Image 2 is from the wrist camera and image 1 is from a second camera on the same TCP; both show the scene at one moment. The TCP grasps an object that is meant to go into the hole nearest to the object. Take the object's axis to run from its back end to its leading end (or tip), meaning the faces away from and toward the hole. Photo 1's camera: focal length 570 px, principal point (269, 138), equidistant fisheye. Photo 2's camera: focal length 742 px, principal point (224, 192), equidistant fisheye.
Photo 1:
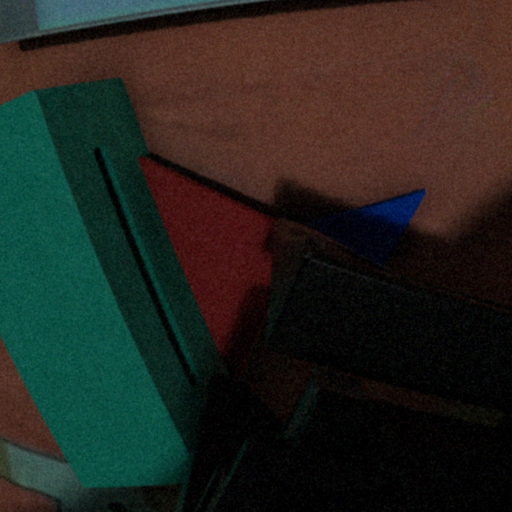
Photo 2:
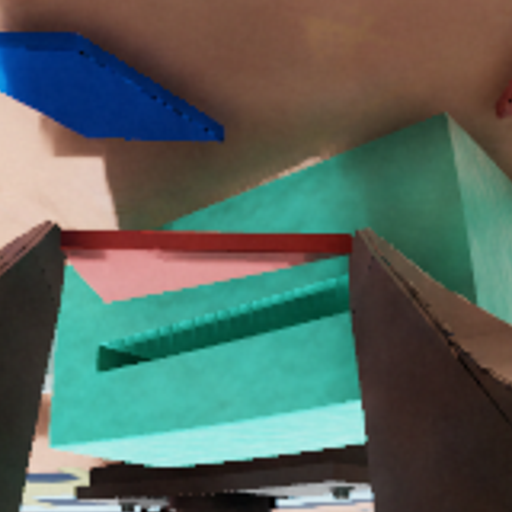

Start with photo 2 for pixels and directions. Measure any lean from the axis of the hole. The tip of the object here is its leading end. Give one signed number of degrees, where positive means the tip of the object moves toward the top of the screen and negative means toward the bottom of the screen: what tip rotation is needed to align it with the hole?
-7.4
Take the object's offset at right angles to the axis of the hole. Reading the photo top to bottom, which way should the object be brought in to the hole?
Toward the bottom
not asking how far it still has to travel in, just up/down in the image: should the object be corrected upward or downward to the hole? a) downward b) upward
a
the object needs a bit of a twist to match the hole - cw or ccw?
ccw
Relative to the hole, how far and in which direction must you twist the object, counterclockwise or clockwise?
Twist it 7.3° counterclockwise.
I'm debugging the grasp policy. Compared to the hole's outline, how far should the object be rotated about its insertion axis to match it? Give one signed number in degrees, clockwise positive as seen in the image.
-7.3°
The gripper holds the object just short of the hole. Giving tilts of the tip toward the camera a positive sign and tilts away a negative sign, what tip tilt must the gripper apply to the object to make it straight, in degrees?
-2.3°
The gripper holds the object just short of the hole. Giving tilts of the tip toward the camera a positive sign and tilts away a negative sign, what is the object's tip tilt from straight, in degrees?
+2.3°
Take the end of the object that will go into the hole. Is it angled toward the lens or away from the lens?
Toward the lens
